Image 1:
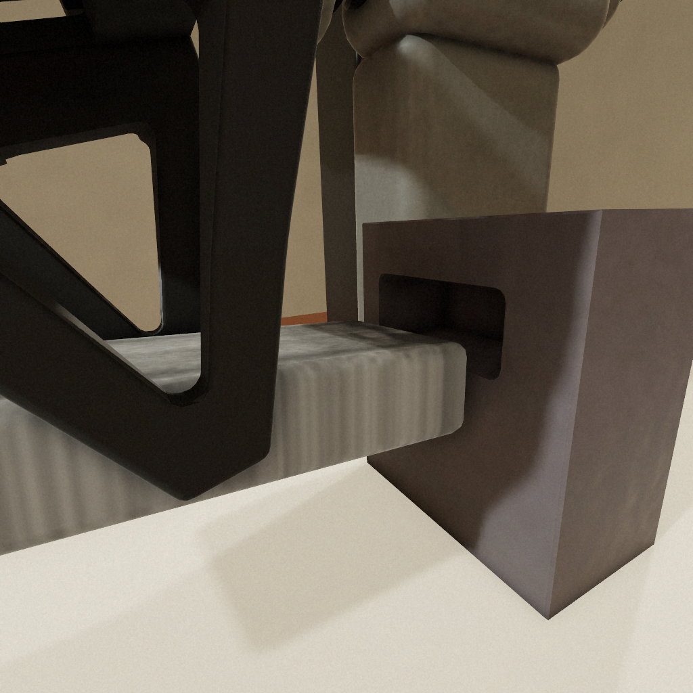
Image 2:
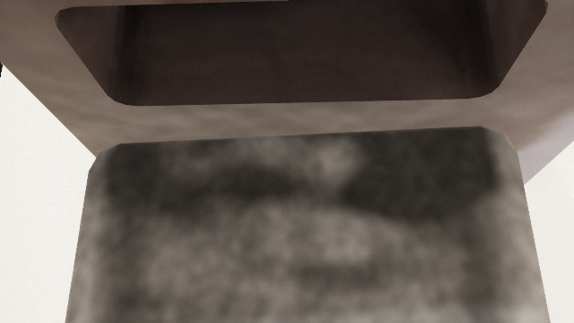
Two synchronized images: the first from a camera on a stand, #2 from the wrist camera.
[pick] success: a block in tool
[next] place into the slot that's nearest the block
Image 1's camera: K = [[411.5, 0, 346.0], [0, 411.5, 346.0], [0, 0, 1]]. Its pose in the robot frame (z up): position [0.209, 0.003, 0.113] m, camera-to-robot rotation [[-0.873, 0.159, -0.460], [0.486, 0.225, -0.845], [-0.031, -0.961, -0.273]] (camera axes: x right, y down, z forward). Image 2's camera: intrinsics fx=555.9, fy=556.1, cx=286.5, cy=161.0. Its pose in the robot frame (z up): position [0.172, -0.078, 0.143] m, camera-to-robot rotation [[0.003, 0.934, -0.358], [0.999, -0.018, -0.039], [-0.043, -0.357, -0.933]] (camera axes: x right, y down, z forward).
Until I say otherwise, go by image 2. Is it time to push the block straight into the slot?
Not yet. Swing the block's back end 3 degrees farther from the camera, pivoting on its leading end. Twist it 3 degrees clockwise, as seen from its back end. Move the block 11.5 mm closer to the camera. Then slide it straight in.

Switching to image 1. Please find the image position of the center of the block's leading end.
(404, 366)

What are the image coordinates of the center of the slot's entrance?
(429, 319)

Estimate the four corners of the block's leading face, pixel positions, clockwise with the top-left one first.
(359, 319), (471, 344), (467, 430), (359, 380)

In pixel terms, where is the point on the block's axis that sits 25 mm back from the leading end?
(317, 379)

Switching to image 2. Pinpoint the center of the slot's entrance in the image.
(299, 59)

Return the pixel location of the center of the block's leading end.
(301, 163)

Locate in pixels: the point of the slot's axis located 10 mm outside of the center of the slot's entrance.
(300, 143)

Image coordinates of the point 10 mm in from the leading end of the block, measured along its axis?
(302, 241)

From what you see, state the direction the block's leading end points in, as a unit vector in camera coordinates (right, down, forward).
[0.00, -0.91, 0.41]

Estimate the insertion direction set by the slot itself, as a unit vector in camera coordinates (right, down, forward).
[0.00, -0.93, 0.36]

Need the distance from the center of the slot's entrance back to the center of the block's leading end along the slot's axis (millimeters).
7.8

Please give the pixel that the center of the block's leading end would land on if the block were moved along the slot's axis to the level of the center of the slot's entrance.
(300, 106)

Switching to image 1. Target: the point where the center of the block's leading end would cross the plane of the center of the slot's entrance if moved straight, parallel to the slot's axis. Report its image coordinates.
(428, 360)

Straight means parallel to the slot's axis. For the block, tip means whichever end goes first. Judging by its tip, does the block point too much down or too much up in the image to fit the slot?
down

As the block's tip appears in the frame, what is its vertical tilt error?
Tip tilted down
